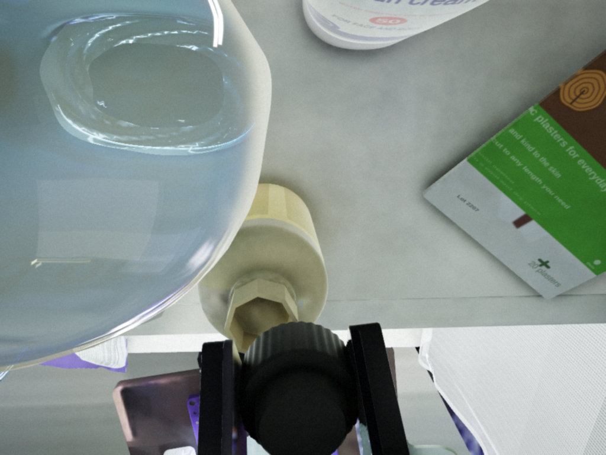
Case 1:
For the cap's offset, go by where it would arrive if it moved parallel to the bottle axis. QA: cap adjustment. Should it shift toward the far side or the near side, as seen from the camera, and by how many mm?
Far side, 2.3 mm
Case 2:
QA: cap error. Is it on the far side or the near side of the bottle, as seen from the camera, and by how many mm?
Near side, 2.3 mm
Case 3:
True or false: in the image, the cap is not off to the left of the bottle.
True
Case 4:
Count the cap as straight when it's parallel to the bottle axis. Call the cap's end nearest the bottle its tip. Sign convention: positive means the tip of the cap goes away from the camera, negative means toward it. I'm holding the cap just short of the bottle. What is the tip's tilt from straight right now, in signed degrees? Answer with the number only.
2
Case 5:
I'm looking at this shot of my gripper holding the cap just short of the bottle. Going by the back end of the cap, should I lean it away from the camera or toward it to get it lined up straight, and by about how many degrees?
Away from the camera, 2°
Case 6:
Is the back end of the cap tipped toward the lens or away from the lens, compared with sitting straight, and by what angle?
Toward the lens, 2°
